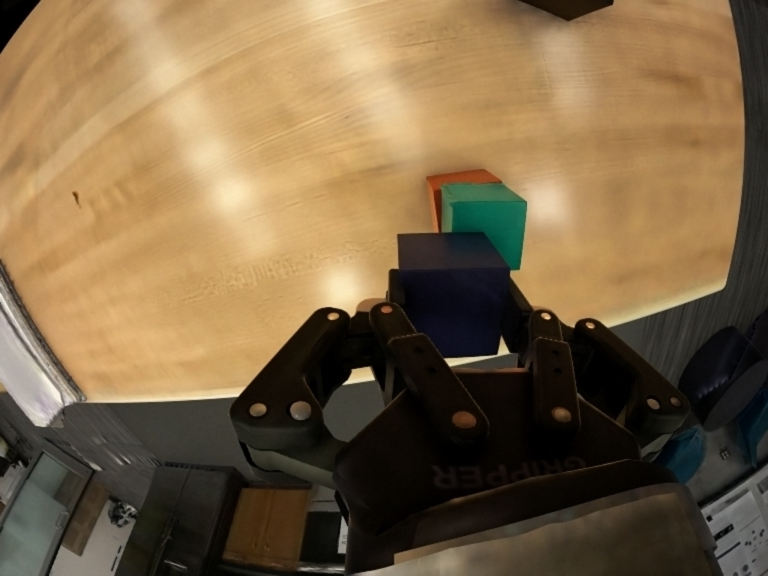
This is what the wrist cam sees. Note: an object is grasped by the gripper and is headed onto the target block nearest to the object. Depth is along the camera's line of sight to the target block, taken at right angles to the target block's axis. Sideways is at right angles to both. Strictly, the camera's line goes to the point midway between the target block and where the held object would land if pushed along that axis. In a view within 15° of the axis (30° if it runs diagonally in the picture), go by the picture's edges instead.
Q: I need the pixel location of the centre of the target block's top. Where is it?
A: (487, 238)

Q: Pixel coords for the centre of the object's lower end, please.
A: (440, 271)

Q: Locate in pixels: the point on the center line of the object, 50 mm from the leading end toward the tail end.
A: (453, 318)

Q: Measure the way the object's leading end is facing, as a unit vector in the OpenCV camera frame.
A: [0.02, -0.47, 0.88]

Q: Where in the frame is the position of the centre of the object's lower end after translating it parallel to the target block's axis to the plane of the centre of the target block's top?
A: (440, 270)

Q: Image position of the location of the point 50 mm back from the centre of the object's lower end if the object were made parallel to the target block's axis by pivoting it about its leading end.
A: (453, 320)

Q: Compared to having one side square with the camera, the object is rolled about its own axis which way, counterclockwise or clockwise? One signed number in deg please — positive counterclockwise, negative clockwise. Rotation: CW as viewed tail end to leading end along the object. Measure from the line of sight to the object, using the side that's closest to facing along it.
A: -16

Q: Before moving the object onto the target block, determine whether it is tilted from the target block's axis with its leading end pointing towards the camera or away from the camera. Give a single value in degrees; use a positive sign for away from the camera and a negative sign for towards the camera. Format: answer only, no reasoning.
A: 1

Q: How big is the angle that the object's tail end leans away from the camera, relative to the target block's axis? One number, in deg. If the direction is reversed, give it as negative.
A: -1

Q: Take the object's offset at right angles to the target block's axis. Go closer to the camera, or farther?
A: Closer.

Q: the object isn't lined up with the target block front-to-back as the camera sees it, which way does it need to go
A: forward, toward the camera

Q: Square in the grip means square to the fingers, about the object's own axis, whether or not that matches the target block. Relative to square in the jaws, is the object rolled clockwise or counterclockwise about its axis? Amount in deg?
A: Counterclockwise, 6 deg

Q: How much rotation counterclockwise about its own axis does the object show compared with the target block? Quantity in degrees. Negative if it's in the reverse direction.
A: -1
